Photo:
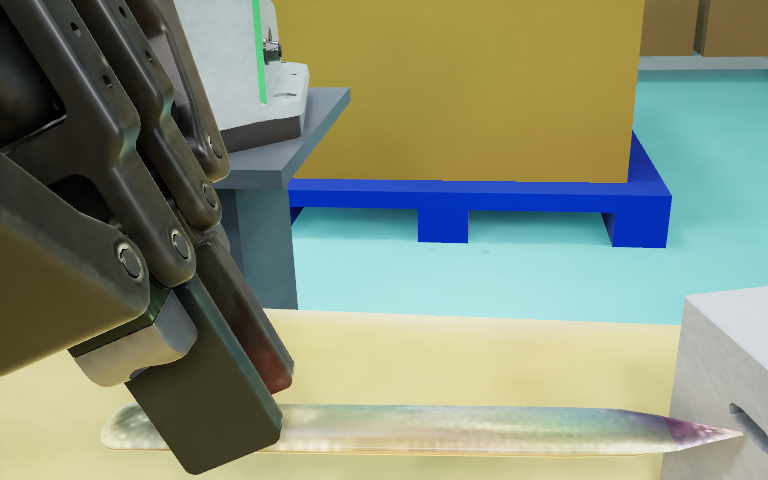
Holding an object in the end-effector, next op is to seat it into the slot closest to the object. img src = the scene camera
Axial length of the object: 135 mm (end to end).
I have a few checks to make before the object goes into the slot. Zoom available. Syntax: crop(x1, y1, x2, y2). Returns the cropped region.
crop(428, 140, 768, 480)
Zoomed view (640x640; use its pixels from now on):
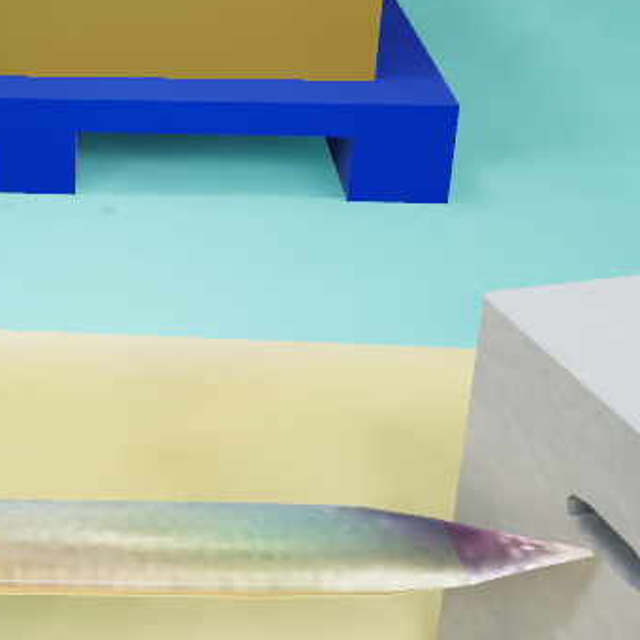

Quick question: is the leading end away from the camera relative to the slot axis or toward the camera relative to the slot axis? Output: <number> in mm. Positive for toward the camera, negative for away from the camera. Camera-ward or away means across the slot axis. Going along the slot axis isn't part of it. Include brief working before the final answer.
Leading end at [592, 552], slot at [607, 542]
Gap along the axis ≈ 1.7 mm
Pushed straight in, it lands at [606, 550]
Its miss has a component of 2.9 px away from the camera
Scale that way ≈ 5.09 px/mm
Offset = 2.9 / 5.09 = 0.6 mm
So: -0.6

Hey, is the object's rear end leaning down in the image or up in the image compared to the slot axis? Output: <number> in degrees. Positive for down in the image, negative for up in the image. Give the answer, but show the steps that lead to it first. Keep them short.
Leading end at [592, 552]
50 mm back along its center line: [133, 546]
If it were straight, that would be at [153, 613]
The difference has a component of 71.5 px up in the image
At about 9.61 px/mm, that's 71.5 / 9.61 = 7.4 mm
Its rear end leans asin(7.4 / 50) = 9° that way, so its leading end points down in the image
So: -9

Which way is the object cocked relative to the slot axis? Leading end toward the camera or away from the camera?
toward

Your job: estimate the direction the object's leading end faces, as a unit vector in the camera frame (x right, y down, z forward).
[1.00, 0.00, -0.06]
